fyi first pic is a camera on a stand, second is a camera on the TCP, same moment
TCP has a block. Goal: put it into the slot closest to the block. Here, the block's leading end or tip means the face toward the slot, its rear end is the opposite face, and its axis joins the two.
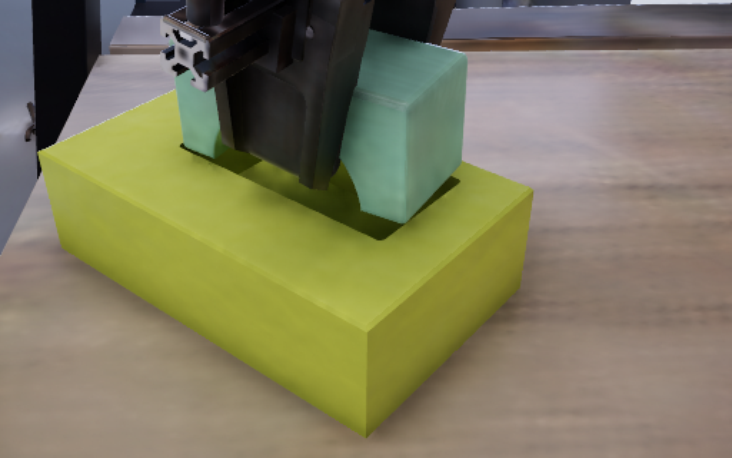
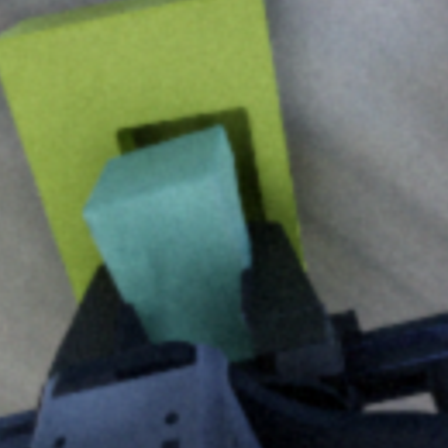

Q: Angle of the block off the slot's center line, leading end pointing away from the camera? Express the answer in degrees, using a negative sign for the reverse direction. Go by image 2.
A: -1
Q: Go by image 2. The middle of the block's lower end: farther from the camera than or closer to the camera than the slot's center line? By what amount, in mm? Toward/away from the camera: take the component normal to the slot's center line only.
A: farther, 2.0 mm
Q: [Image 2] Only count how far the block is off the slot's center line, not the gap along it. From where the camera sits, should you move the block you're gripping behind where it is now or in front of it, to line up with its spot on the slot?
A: In front
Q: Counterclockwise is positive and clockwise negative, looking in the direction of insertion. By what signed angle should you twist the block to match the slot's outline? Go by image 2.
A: -8°
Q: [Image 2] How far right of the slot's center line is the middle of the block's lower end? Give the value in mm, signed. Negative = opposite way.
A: +0.3
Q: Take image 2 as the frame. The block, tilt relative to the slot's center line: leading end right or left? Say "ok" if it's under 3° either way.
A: ok
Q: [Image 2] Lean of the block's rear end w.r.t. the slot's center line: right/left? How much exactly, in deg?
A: left, 1°
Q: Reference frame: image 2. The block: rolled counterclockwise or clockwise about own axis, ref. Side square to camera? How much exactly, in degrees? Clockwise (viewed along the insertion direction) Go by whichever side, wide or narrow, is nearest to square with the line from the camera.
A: counterclockwise, 25°
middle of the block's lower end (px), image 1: (321, 156)
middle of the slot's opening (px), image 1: (315, 162)
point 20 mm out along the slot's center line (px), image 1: (313, 88)
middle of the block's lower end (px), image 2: (206, 248)
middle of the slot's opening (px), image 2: (206, 237)
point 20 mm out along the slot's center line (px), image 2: (202, 276)
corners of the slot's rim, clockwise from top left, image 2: (114, 130), (246, 105), (286, 329), (174, 346)
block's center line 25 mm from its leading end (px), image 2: (199, 303)
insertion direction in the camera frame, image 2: [0.04, -0.46, 0.89]
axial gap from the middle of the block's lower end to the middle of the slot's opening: 2.6 mm
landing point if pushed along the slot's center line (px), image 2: (206, 244)
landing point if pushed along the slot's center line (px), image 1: (321, 165)
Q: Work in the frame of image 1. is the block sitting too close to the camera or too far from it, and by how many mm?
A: too close to the camera, 1.5 mm
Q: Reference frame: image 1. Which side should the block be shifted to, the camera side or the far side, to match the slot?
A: The far side, 1.5 mm.
